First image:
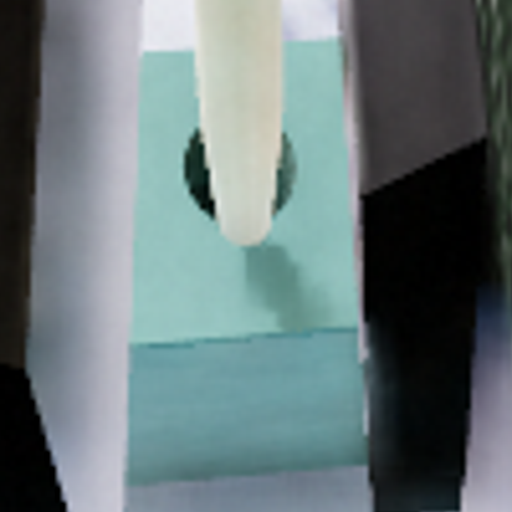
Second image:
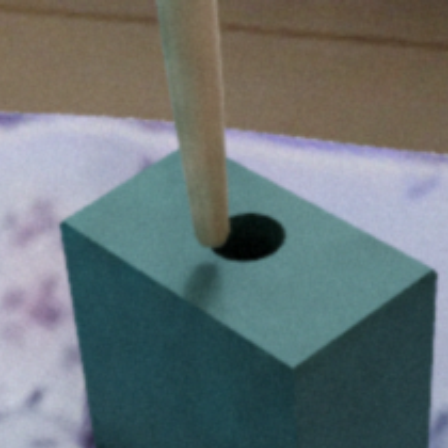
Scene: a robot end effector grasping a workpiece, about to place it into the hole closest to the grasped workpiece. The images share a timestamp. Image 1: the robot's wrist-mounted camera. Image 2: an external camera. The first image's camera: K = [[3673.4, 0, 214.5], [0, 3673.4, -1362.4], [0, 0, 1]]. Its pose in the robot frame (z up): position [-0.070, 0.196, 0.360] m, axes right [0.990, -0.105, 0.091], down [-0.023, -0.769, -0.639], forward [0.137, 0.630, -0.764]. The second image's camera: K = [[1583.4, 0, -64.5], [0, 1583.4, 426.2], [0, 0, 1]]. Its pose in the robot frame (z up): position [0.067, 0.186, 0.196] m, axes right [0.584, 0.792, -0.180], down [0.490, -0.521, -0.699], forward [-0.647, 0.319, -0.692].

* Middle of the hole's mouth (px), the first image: (240, 167)
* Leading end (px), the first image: (245, 223)
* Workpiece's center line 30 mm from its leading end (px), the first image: (240, 62)
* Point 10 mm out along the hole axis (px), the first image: (253, 122)
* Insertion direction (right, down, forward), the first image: [-0.09, 0.64, 0.76]
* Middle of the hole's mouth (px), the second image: (246, 237)
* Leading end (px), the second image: (212, 240)
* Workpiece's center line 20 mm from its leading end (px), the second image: (194, 71)
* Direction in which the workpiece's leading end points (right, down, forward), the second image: [0.20, 0.77, 0.60]
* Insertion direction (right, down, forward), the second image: [0.18, 0.70, 0.69]
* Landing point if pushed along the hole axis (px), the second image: (213, 256)
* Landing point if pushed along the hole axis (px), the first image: (242, 232)
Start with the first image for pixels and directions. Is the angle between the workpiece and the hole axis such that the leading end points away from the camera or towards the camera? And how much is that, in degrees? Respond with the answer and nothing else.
0 degrees
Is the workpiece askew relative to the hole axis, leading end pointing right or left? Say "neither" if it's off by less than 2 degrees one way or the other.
Right
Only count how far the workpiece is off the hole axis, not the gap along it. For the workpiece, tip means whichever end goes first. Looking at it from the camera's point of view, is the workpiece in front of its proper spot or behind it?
front
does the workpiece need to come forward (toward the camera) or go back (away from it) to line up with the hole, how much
back, 4.3 mm
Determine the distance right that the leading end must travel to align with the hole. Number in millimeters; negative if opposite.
-1.5
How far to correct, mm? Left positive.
1.5 mm
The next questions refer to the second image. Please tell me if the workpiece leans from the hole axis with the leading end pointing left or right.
Right
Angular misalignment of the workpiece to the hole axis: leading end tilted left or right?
Right
